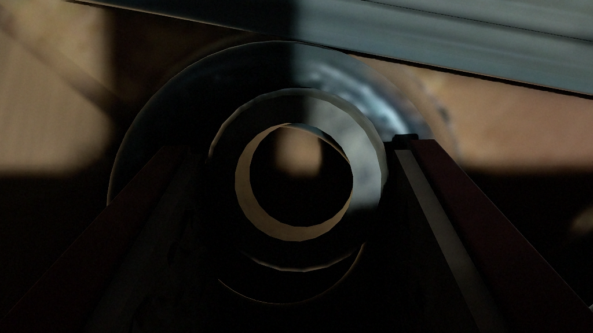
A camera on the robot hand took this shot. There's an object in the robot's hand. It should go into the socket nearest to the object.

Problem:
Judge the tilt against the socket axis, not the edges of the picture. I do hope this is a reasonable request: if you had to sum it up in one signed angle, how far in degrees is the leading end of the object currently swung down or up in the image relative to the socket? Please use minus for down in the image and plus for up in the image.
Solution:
+2°
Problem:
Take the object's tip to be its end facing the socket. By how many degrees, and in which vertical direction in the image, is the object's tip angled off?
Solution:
2° up
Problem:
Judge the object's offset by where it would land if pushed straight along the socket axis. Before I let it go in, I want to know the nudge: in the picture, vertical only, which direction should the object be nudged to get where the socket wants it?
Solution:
Down
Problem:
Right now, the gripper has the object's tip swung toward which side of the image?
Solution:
Right
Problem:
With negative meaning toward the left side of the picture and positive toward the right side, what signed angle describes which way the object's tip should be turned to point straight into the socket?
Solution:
-2°
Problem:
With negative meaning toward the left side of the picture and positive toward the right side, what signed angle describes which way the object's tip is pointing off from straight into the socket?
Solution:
+2°
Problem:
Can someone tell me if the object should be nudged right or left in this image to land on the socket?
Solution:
It should be nudged left.
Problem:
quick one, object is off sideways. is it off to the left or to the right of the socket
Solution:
to the right
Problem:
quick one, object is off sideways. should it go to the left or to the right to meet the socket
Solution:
to the left
